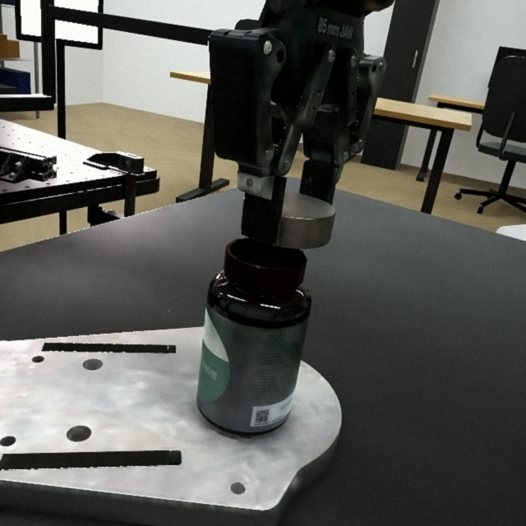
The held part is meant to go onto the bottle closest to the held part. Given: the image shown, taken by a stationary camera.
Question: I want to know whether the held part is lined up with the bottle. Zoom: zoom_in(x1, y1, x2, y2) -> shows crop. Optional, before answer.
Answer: zoom_in(220, 110, 390, 280)
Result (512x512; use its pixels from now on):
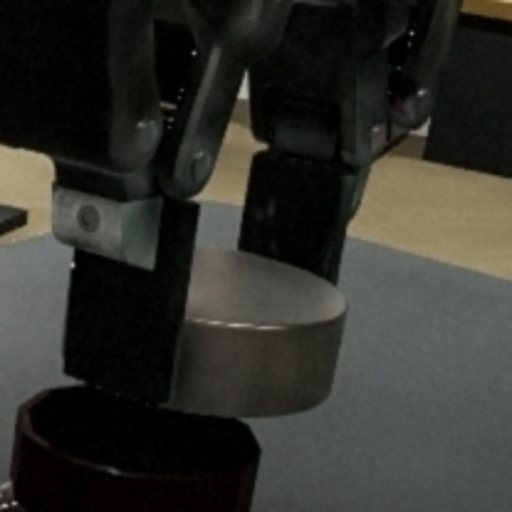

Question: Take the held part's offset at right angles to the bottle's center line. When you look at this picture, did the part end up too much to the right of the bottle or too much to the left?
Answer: right

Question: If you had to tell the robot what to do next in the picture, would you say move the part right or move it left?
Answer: I'd say move it left.

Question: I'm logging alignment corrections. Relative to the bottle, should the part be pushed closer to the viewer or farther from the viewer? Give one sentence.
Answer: It should be pushed closer to the viewer.

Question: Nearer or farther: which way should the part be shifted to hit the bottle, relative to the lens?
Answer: Nearer

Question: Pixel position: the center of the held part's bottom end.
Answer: x=196, y=366

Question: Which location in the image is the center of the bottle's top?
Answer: x=139, y=428

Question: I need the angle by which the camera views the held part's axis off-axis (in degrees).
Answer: 71.3

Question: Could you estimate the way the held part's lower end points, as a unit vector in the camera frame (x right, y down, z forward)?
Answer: [-0.13, 0.91, 0.38]

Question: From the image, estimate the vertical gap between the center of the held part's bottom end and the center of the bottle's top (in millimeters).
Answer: 10.5

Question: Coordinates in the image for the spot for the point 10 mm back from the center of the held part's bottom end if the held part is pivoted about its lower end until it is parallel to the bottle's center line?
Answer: x=203, y=319

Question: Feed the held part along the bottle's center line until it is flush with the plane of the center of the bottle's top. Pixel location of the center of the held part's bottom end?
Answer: x=188, y=414
